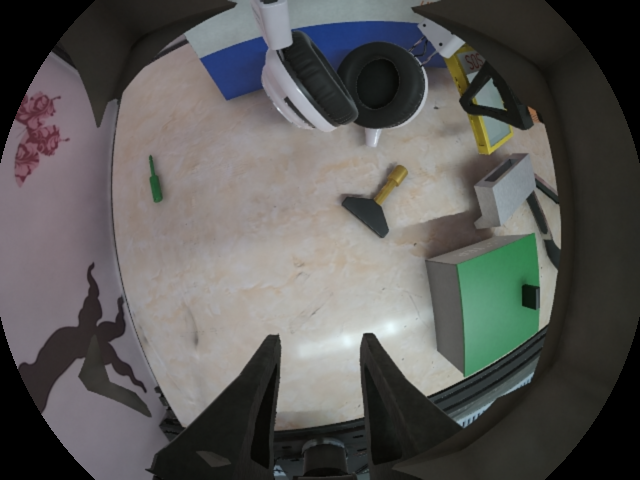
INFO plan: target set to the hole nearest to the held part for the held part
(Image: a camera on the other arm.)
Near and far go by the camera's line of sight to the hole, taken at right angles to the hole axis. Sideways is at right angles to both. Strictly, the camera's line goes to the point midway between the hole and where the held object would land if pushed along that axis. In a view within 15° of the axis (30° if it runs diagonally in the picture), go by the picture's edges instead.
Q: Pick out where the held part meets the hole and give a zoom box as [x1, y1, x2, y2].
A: [380, 10, 580, 210]
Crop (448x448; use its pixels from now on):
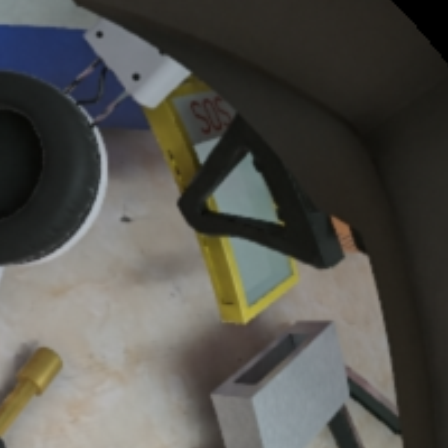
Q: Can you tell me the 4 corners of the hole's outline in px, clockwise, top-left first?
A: (232, 383), (290, 333), (312, 333), (256, 385)
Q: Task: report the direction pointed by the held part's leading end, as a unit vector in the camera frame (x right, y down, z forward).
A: [0.49, 0.77, 0.41]
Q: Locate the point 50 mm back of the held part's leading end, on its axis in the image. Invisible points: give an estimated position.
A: (238, 211)
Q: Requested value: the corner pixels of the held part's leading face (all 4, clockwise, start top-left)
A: (221, 322), (278, 280), (300, 281), (245, 324)
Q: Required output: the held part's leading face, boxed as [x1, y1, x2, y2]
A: [221, 280, 300, 324]
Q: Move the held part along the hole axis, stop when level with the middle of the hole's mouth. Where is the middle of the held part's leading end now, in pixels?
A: (280, 355)
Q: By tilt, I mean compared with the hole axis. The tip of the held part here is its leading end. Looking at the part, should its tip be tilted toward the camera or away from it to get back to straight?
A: toward
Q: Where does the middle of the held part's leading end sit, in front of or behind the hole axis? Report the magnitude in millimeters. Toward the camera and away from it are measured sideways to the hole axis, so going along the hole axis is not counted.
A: Hard to tell from this view: somewhere between 3.0 mm in front and 12.0 mm behind. I'd look again from closer, or from another side.
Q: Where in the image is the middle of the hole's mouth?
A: (274, 357)
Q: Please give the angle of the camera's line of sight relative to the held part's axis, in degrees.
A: 72.2 degrees
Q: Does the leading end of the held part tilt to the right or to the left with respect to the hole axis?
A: left
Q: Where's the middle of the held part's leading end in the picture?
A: (263, 300)
